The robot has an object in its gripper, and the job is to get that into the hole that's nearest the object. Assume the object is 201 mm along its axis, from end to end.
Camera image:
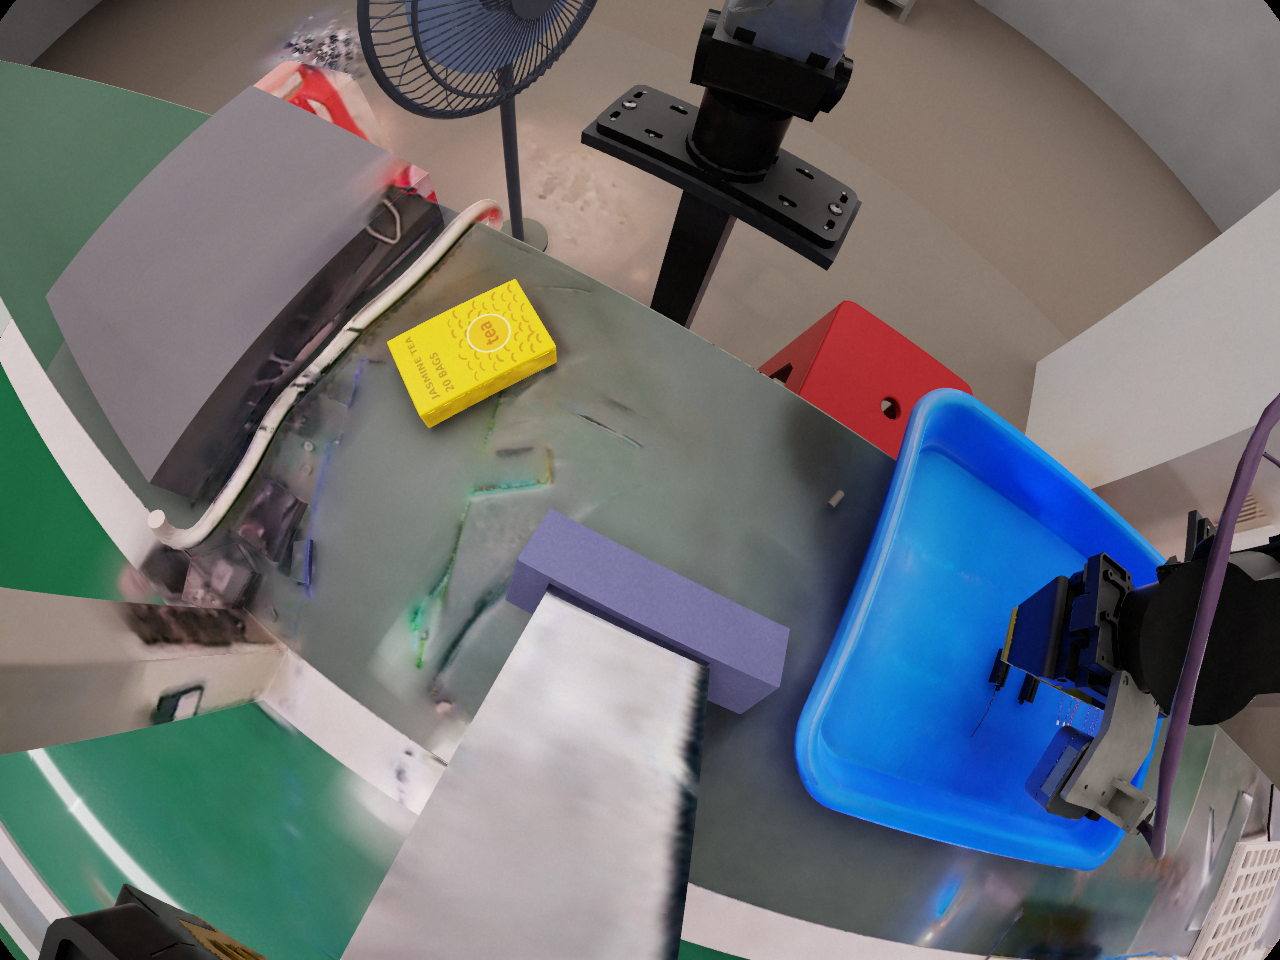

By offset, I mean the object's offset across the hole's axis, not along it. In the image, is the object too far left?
No

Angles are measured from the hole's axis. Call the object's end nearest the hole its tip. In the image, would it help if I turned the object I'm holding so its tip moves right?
Yes

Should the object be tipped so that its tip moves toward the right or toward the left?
Its tip should move toward the right.

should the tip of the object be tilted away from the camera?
no

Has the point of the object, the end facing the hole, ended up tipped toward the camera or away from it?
Away from it
